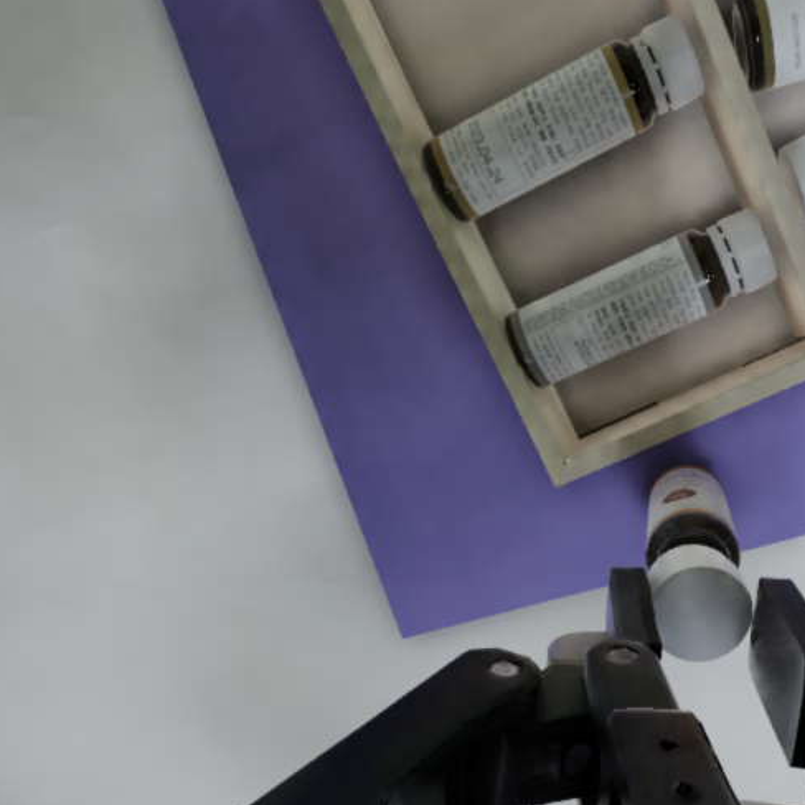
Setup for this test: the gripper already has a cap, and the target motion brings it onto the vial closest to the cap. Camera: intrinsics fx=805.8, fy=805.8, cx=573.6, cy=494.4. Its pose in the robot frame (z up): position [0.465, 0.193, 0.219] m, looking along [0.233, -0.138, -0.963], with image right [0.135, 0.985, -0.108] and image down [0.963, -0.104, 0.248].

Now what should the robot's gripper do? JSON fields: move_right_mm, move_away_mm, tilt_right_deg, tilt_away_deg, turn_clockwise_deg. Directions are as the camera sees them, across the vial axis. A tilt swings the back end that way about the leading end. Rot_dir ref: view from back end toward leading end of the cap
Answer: {"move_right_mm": 1.0, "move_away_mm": 3.8, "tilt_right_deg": -6, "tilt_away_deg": -3, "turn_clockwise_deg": 0}

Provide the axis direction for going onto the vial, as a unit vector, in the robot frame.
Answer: [0.00, 0.00, -1.00]

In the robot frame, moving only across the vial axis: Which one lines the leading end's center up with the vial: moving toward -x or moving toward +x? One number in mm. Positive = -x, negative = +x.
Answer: -3.8

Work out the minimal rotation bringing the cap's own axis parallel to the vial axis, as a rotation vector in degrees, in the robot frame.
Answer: [6, -3, 0]

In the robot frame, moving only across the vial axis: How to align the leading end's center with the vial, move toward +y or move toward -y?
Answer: +y
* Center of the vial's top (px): [694, 571]
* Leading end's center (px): [691, 589]
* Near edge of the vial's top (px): [690, 535]
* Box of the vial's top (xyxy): [656, 535, 731, 605]
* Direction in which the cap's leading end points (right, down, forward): [0.01, -0.28, 0.96]
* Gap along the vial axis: 21.8 mm
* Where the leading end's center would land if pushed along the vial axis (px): [688, 556]
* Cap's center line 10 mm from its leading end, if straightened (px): [692, 606]
